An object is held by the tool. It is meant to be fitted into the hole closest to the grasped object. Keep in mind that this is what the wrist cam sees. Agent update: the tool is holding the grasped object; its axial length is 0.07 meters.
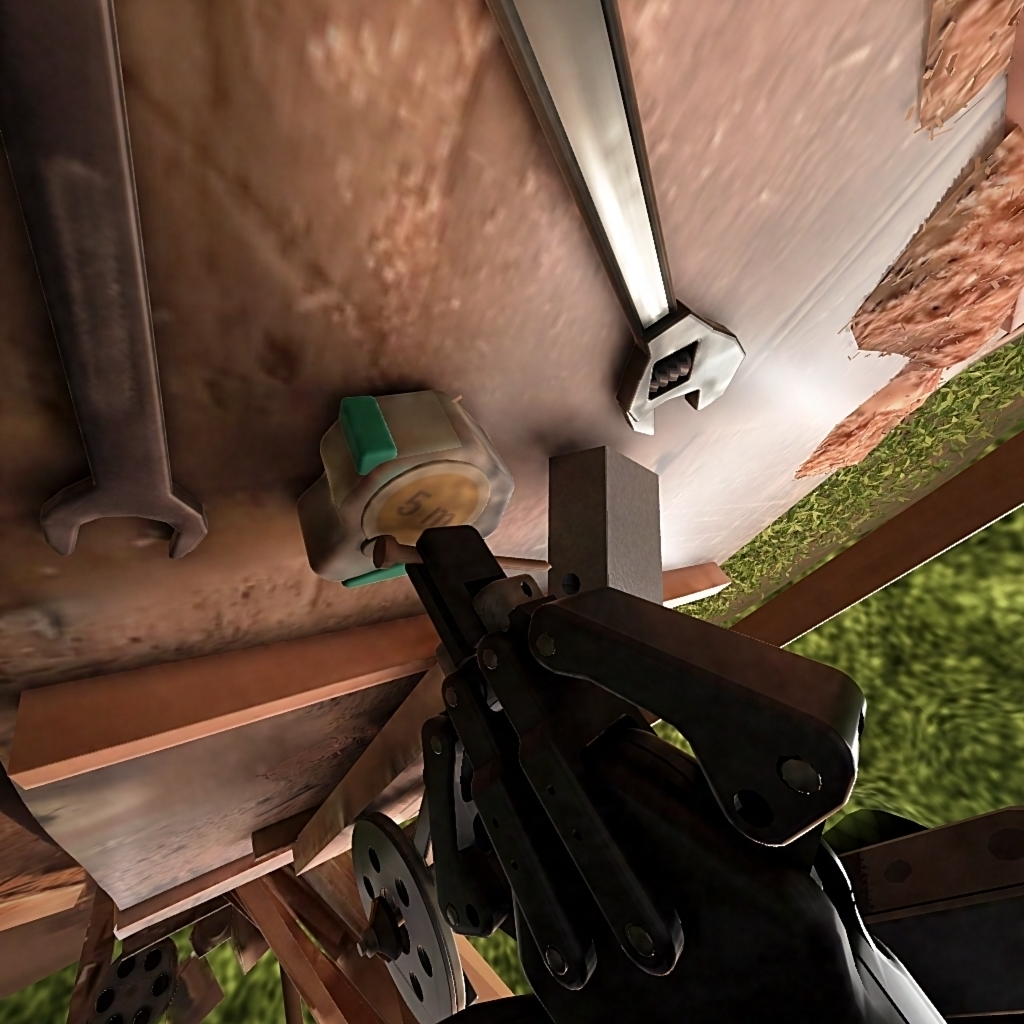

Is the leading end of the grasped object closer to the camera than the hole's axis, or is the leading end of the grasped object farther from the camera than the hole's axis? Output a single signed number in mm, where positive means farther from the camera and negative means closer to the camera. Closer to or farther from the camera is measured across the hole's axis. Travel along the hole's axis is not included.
-2.8
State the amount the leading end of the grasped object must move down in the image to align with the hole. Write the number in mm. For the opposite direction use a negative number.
6.5
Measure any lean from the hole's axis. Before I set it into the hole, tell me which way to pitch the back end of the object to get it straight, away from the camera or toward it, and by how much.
Toward the camera by 11°
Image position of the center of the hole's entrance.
(570, 584)
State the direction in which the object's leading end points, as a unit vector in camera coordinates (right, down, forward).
[0.77, 0.14, 0.62]
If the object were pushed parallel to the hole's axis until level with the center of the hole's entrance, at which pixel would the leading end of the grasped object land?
(577, 569)
